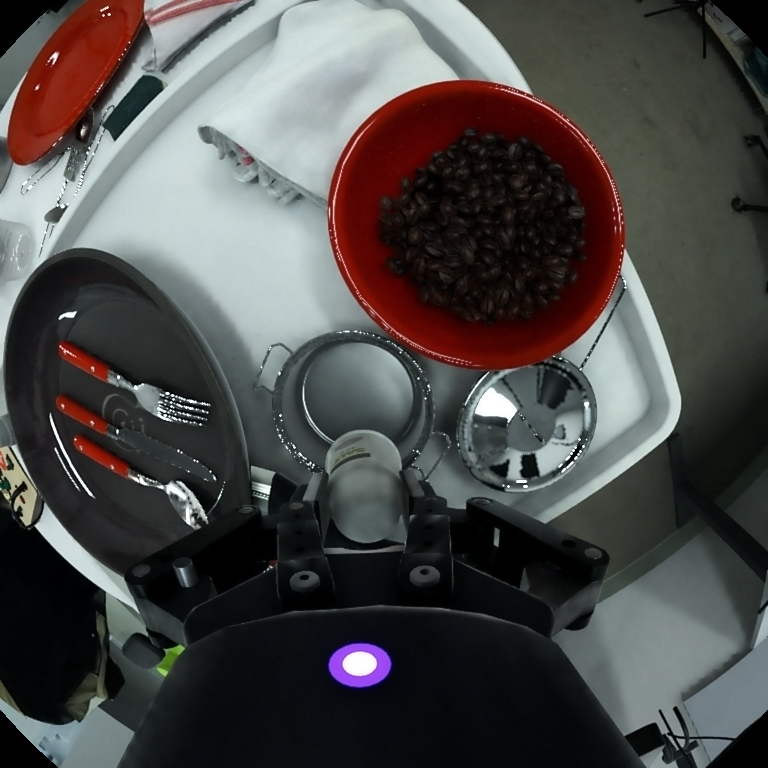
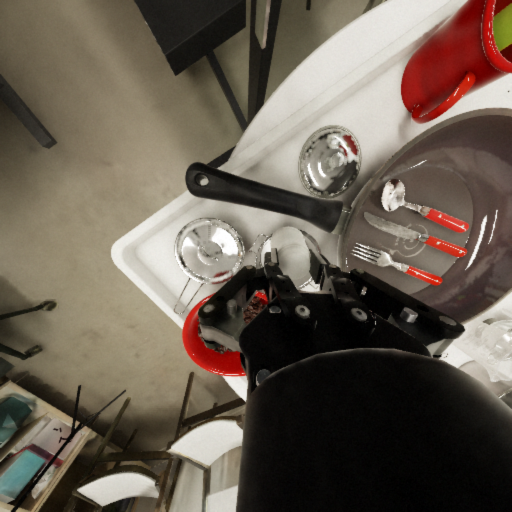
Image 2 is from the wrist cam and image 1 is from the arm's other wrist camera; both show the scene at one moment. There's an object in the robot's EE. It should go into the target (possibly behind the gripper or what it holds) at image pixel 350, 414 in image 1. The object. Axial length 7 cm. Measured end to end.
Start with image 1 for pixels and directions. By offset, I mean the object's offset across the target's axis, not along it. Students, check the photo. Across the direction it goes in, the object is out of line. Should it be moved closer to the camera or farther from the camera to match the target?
Closer

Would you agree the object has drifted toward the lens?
No

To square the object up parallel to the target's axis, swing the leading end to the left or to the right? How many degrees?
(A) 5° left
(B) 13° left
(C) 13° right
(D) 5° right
D

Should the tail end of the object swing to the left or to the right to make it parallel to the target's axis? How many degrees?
Left, 5°

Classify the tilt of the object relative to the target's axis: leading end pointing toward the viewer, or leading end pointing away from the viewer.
Away

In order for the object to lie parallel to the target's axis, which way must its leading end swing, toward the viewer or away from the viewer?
Toward

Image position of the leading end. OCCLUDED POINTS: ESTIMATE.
(363, 465)

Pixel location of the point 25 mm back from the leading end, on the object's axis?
(364, 480)

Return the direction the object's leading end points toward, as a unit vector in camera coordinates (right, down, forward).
[-0.08, -0.09, 0.99]

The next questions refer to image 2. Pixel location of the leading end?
(287, 242)

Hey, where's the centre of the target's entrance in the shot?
(289, 262)

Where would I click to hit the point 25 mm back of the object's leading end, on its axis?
(289, 250)

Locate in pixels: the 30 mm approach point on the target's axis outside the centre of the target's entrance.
(295, 270)

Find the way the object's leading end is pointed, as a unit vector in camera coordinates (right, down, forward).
[0.07, -0.43, 0.90]

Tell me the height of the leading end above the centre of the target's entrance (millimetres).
6.6 mm

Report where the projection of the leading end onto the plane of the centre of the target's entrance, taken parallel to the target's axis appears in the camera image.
(285, 242)

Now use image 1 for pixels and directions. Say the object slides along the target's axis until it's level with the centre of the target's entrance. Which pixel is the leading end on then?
(364, 460)

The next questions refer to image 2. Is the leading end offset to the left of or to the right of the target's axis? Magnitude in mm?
Left, 6.7 mm

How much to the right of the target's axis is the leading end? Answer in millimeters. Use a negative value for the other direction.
-6.7
